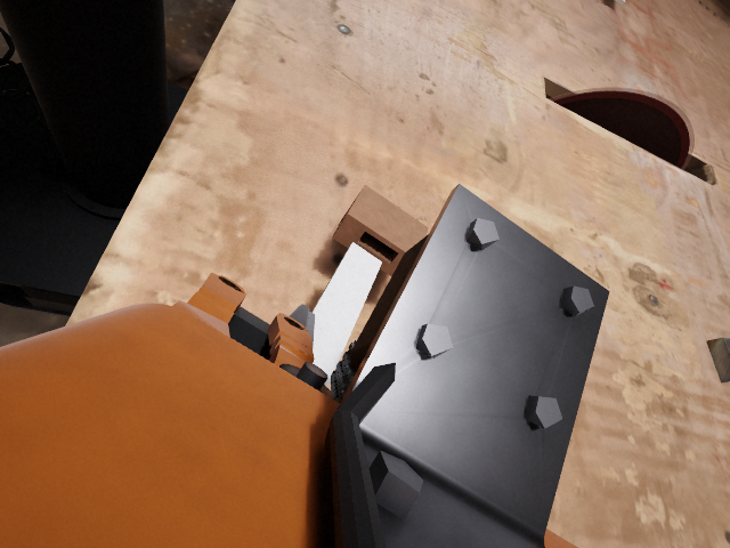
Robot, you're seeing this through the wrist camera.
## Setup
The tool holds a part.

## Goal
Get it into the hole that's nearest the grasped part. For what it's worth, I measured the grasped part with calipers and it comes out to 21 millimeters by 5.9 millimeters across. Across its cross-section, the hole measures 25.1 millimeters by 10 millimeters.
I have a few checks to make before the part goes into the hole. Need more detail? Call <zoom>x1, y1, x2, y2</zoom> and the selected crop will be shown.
<zoom>280, 200, 440, 360</zoom>
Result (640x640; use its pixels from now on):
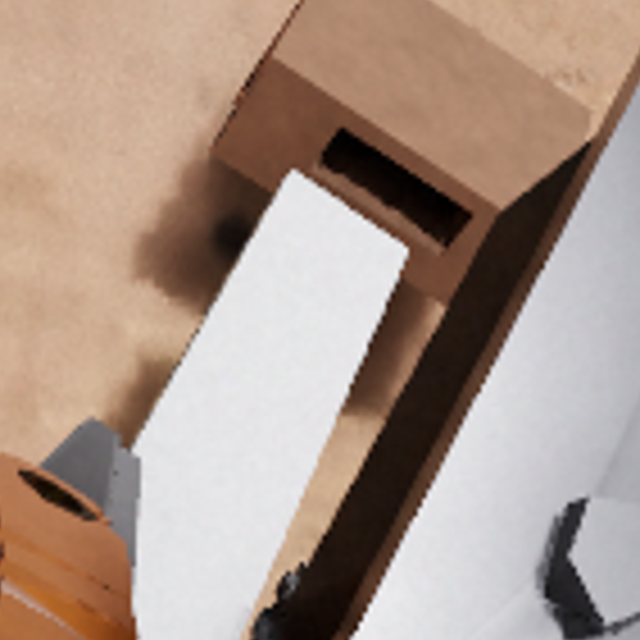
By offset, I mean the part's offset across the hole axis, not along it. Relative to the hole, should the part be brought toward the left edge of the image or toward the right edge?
It should be brought toward the right edge.
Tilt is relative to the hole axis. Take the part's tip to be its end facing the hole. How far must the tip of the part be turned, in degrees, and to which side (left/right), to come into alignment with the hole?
1.8 degrees, left
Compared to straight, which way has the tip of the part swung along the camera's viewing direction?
Toward the camera
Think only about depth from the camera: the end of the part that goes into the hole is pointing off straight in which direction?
Toward the camera
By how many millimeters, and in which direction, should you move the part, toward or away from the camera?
1.8 mm away from the camera
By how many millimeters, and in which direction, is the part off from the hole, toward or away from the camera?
1.8 mm toward the camera
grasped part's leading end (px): [341, 222]
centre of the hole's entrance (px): [391, 192]
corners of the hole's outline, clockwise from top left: [341, 125], [475, 214], [440, 256], [309, 170]
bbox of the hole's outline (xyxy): [309, 125, 475, 256]
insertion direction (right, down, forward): [0.23, -0.56, 0.80]
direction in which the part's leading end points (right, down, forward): [0.28, -0.59, 0.76]
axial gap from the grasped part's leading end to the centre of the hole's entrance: 15.5 mm
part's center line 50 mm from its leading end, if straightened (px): [247, 433]
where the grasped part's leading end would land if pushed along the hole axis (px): [364, 169]
